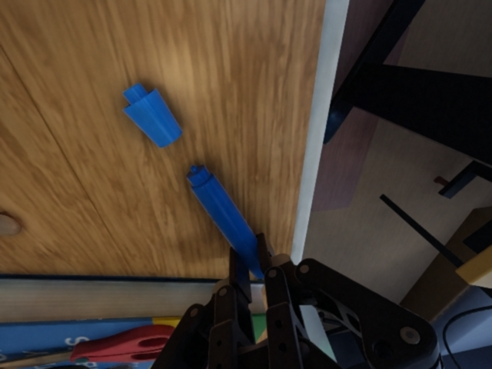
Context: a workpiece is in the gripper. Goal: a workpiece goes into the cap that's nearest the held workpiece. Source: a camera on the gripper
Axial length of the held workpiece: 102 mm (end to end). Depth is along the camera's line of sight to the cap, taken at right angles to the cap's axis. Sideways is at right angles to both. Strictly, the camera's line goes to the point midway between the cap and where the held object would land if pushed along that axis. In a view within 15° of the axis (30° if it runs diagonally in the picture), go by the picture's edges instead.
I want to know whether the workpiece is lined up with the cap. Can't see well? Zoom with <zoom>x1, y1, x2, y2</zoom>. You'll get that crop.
<zoom>120, 120, 240, 240</zoom>
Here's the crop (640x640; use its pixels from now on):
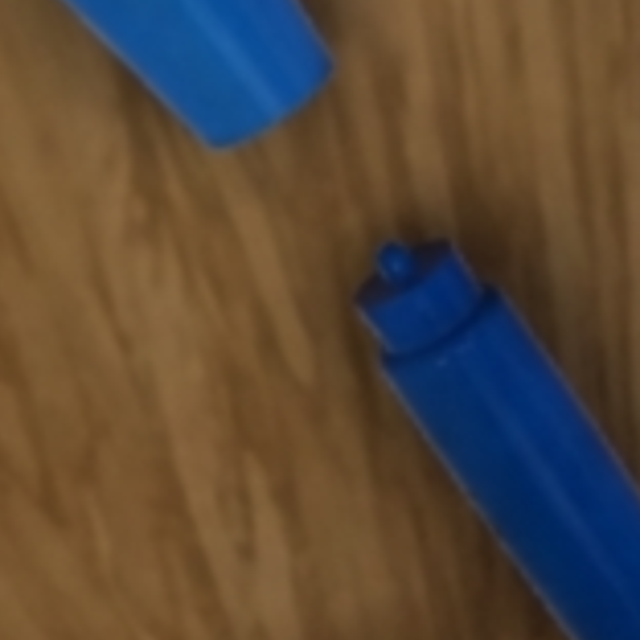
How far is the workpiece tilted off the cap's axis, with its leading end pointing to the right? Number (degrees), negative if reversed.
3
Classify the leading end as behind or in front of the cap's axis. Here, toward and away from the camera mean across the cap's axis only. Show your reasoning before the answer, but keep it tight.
Leading end at (383,244), cap at (272,103)
Gap along the axis ≈ 19.3 mm
Pushed straight in, it lands at (268,96)
Its miss has a component of 8.8 px away from the viewer
Scale that way ≈ 2.46 px/mm
Offset = 8.8 / 2.46 = 3.6 mm
Answer: Behind
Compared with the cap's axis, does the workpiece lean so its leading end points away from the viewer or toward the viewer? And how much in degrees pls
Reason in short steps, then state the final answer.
Leading end at (383,244)
50 mm back along its center line: (600,559)
If it were straight, that would be at (605,529)
The difference has a component of 21.5 px toward the viewer
At about 4.95 px/mm, that's 21.5 / 4.95 = 4.3 mm
Its back end leans asin(4.3 / 50) = 5° that way, so its leading end points away from the viewer
Answer: Away, 5 degrees
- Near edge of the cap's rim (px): (282,117)
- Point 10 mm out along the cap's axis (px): (336,186)
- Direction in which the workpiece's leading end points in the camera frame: [-0.44, -0.77, -0.47]
